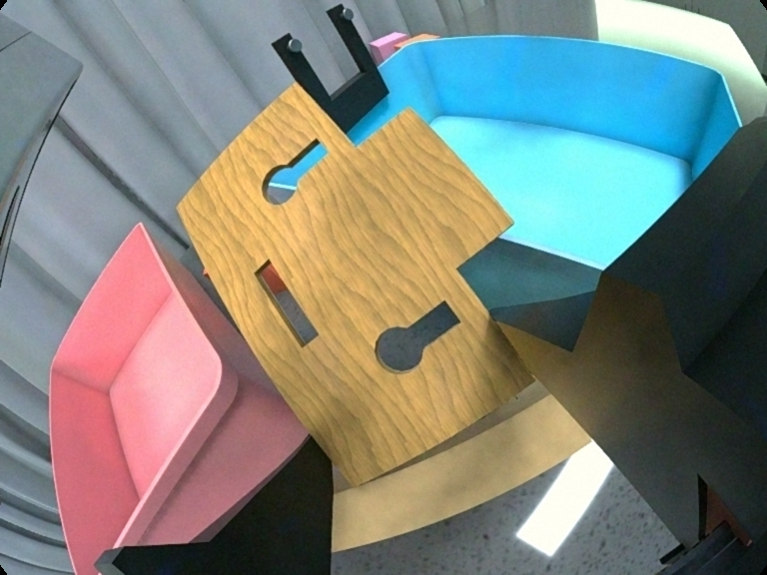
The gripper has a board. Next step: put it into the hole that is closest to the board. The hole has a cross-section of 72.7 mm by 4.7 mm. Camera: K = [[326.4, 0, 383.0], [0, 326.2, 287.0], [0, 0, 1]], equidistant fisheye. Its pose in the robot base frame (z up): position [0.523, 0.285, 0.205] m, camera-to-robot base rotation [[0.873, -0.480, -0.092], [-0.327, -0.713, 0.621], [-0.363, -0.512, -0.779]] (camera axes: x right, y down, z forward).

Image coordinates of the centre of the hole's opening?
(439, 437)
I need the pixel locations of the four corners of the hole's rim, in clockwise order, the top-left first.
(365, 467), (515, 396), (518, 398), (363, 471)
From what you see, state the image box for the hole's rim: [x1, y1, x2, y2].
[363, 396, 518, 471]
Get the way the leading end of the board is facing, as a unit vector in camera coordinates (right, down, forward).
[0.59, 0.80, -0.13]
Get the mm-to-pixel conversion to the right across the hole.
2.4
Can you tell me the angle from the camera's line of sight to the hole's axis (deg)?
71 degrees
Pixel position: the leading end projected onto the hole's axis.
(428, 418)
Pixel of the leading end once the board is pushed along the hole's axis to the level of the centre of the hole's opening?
(451, 465)
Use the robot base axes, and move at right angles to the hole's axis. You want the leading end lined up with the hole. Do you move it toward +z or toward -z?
-z
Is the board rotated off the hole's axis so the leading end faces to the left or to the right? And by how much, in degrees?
right, 9 degrees
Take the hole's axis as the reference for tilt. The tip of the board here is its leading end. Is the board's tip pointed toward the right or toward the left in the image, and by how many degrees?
Toward the right, 9°
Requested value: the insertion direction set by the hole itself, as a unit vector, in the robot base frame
[0.00, -0.87, -0.49]
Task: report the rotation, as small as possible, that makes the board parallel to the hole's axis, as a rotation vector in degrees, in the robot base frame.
[-2, 4, -7]
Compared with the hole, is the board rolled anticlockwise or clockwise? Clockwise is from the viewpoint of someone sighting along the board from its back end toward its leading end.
clockwise
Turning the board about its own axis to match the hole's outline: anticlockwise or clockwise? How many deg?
anticlockwise, 7 degrees
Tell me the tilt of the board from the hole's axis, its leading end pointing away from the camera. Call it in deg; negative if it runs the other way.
1
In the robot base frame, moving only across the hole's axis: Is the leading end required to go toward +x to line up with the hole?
no
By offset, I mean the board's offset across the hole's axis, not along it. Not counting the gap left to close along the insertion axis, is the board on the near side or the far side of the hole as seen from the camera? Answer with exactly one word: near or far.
near
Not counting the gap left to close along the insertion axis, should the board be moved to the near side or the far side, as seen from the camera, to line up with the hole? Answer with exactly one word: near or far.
far
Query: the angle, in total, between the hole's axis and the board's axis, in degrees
9 degrees
